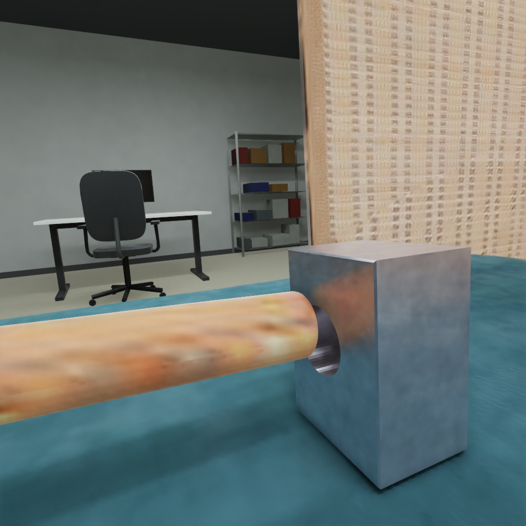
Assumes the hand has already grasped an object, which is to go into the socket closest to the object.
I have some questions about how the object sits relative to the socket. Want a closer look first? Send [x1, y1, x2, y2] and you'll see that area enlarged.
[120, 150, 440, 470]
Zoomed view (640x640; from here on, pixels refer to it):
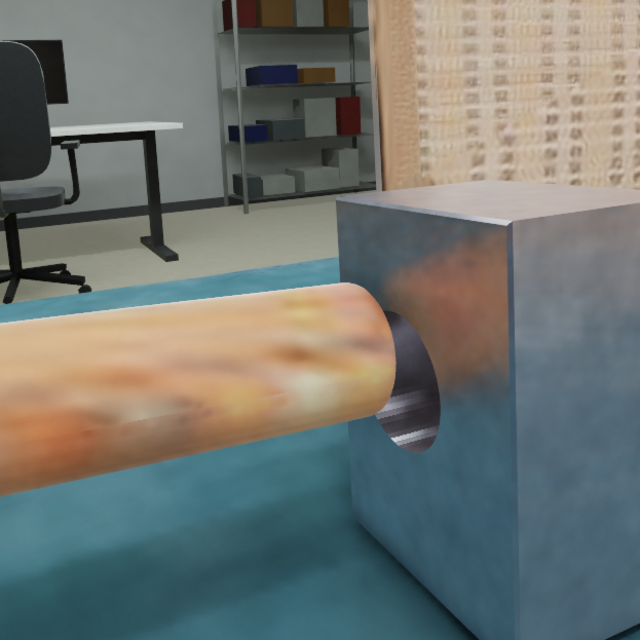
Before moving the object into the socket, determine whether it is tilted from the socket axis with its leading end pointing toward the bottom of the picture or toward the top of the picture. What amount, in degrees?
Down, 2°
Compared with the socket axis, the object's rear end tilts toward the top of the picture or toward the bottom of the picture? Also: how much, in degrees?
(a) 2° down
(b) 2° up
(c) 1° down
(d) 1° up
b
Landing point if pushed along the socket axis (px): (386, 343)
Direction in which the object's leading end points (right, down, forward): [0.89, -0.06, 0.46]
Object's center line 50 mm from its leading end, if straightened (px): (98, 403)
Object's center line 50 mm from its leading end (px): (101, 391)
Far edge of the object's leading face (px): (327, 357)
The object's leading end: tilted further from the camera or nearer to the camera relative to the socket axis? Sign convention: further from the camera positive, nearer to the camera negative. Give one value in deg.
5
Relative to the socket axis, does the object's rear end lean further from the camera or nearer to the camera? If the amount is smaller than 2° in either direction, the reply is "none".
Nearer
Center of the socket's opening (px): (397, 381)
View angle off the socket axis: 60°
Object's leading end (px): (359, 348)
